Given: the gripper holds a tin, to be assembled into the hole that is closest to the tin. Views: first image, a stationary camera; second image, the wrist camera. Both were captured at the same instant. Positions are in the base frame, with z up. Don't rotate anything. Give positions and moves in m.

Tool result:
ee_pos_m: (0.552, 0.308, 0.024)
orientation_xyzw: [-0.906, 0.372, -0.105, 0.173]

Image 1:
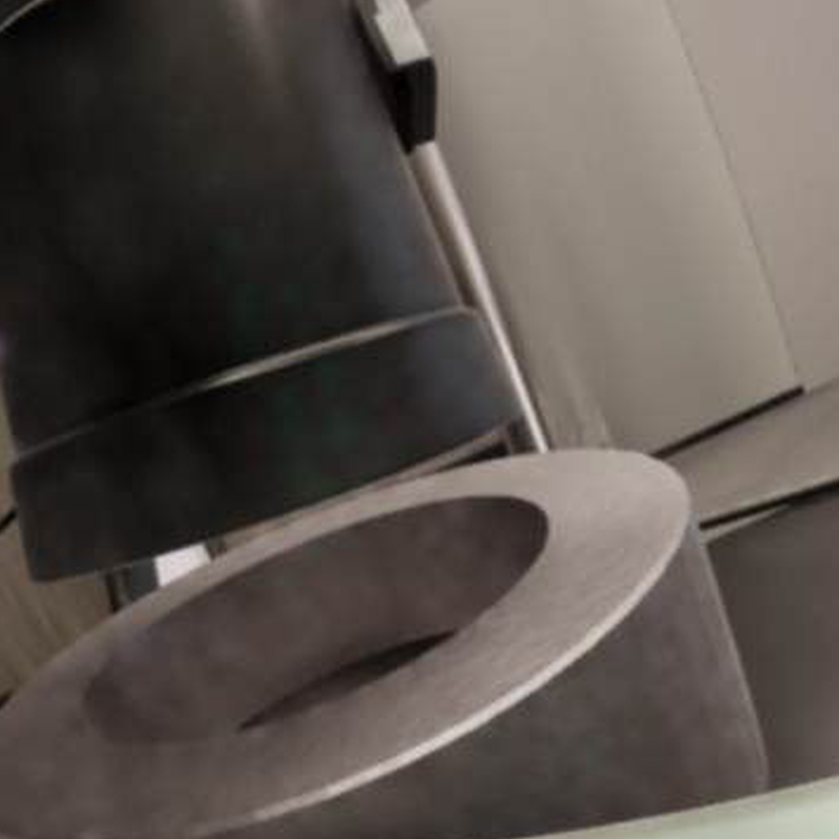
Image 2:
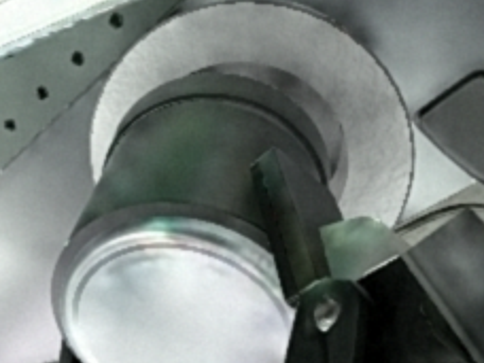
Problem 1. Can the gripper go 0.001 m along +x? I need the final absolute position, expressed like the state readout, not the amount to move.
(0.553, 0.308, 0.024)
